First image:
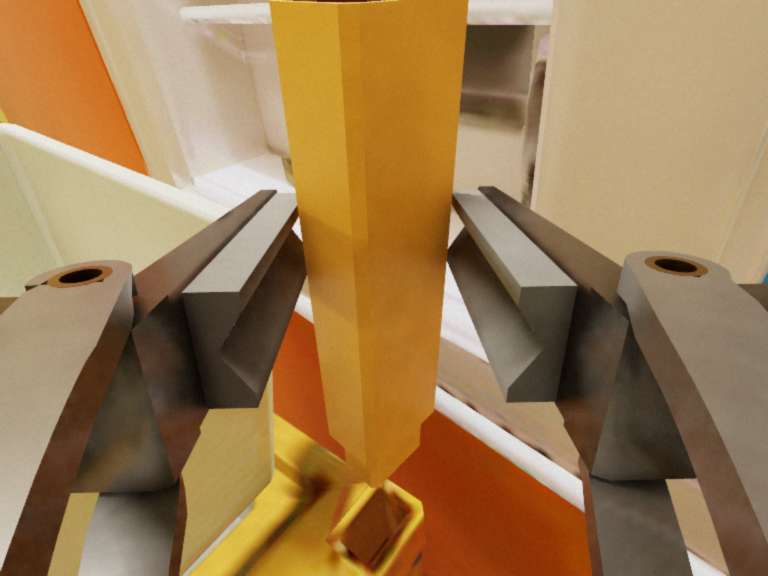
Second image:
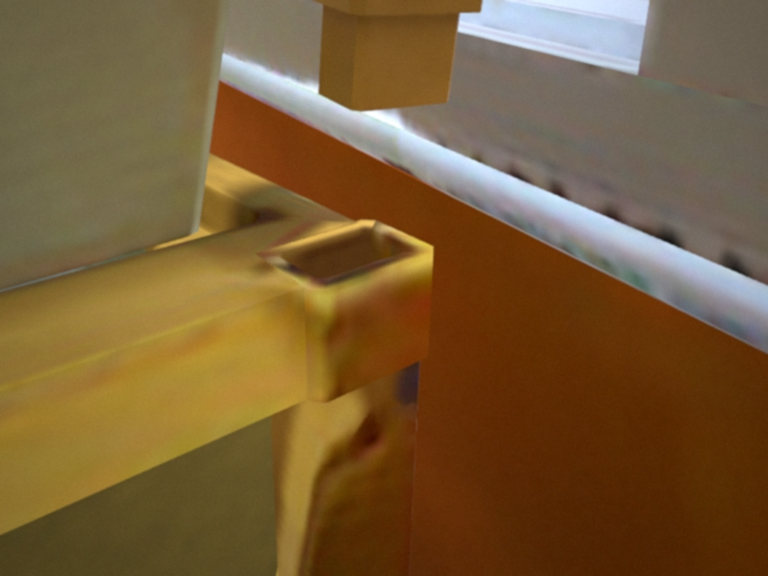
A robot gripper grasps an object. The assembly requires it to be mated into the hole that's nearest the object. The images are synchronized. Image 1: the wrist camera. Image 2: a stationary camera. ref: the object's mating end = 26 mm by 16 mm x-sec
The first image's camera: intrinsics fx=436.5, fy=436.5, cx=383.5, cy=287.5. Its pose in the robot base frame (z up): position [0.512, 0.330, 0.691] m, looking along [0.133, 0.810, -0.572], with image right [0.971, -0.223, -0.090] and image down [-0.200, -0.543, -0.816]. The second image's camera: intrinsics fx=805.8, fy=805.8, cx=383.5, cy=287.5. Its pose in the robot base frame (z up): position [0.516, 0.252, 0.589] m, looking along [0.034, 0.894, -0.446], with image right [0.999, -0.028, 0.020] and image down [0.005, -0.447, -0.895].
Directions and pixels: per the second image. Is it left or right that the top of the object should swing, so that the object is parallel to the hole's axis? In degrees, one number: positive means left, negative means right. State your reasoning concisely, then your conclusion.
Leading end at (384, 97)
10 mm back along its center line: (388, 50)
If it were straight, that would be at (385, 50)
The difference has a component of 3.4 px right
At about 4.69 px/mm, that's 3.4 / 4.69 = 0.7 mm
Its top leans asin(0.7 / 10) = 4° that way, so its leading end points left
So: +4

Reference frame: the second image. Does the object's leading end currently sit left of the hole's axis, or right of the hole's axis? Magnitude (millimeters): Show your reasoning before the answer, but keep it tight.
Leading end at (384, 97), hole at (345, 251)
Gap along the axis ≈ 33.9 mm
Pushed straight in, it lands at (381, 240)
Its miss has a component of 36.1 px right
Scale that way ≈ 4.29 px/mm
Offset = 36.1 / 4.29 = 8.4 mm
So: right, 8.4 mm

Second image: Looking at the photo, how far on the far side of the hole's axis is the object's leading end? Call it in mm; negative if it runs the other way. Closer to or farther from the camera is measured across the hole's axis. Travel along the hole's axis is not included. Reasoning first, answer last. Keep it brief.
The second image: leading end at (384, 97), hole at (345, 251)
The first image: leading end at (383, 452), hole at (374, 523)
Let g be the gap along the axis, d the offset away from the second image's camera, and s the offset to the right in the second image
s ≈ 8.4 mm
In the second image it looks 33.8 mm out along the axis: 0.91 g + 0.41 d - 0.01 s = 33.8
In the first image it looks 21.9 mm out along the axis: 0.46 g + 0.89 d = 21.9
Solving: g = 34.1 mm, d = 7.0 mm
So: +7.0

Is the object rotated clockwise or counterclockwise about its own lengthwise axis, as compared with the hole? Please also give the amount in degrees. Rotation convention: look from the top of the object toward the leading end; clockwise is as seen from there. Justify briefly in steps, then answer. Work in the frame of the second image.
Across its leading end, its midline runs from (334, 101) to (430, 92)
Matched to the hole, that would run from (337, 103) to (427, 91)
So it's rolled about 5° clockwise
So: clockwise, 5°

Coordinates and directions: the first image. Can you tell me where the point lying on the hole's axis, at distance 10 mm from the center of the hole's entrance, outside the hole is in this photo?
(372, 510)

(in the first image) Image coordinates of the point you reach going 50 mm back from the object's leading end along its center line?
(381, 355)

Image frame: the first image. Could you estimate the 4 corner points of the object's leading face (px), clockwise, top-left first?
(343, 462), (391, 418), (422, 442), (374, 491)

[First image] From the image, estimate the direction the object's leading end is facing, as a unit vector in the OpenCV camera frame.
[0.01, 0.81, 0.59]

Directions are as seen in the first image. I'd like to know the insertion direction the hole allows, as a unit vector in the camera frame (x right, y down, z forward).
[0.09, 0.82, 0.57]

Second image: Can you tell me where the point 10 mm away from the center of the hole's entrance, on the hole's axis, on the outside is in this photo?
(345, 211)

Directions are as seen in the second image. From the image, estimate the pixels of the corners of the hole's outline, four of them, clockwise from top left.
(274, 254), (366, 226), (414, 249), (319, 280)

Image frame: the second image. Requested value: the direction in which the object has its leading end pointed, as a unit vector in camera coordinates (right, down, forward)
[-0.09, 0.88, 0.47]

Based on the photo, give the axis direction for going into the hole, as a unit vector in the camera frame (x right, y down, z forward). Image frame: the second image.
[-0.02, 0.89, 0.45]

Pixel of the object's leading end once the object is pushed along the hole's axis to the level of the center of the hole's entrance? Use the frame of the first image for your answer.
(391, 501)

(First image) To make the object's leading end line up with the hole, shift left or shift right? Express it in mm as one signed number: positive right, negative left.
-8.1

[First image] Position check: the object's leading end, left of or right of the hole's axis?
right

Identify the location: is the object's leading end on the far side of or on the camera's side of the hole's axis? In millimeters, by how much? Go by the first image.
far side, 7.4 mm

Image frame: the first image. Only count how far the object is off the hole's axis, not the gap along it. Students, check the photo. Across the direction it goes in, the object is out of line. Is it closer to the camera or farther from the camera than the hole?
Farther
